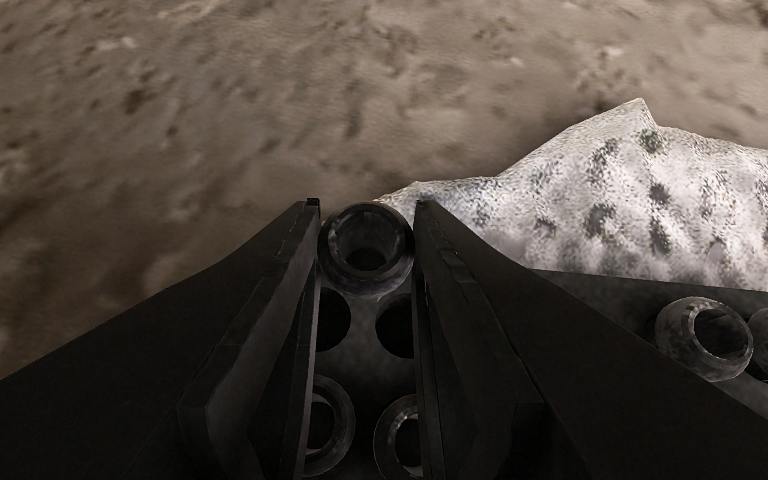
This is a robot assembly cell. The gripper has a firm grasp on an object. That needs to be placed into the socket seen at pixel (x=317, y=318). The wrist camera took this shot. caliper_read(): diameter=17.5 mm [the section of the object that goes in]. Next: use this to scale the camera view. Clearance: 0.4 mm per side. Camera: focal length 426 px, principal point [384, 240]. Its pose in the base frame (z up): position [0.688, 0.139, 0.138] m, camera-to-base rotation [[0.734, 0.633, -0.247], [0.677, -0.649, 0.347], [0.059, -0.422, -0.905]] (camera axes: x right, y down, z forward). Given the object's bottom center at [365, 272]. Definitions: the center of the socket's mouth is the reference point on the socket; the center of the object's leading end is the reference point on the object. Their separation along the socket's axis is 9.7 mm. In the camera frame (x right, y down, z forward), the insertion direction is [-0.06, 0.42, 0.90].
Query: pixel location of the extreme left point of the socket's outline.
[283, 322]
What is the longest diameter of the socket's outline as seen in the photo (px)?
68 px
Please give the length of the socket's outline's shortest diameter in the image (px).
64 px
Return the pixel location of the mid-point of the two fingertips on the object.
[366, 222]
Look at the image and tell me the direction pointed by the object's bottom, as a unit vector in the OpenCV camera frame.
[-0.05, 0.32, 0.95]
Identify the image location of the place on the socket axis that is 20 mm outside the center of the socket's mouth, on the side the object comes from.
[310, 296]
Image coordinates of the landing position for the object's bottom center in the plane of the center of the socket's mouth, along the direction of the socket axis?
[364, 284]
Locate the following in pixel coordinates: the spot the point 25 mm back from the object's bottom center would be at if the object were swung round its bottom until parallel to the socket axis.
[367, 232]
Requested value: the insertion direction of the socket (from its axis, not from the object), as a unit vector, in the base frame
[0.00, 0.00, -1.00]
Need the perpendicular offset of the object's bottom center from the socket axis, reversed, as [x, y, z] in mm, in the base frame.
[-2.5, -16.2, 0.0]
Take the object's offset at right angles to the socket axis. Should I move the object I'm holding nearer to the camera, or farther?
I should move it nearer.
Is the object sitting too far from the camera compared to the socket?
Yes
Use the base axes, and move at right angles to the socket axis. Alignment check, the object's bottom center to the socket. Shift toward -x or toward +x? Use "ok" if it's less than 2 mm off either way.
-x
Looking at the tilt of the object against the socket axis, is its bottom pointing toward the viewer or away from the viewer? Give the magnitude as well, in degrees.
Away, 6 deg
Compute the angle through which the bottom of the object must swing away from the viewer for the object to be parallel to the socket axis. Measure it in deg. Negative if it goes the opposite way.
-6
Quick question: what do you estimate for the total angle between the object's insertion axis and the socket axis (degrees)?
6 deg
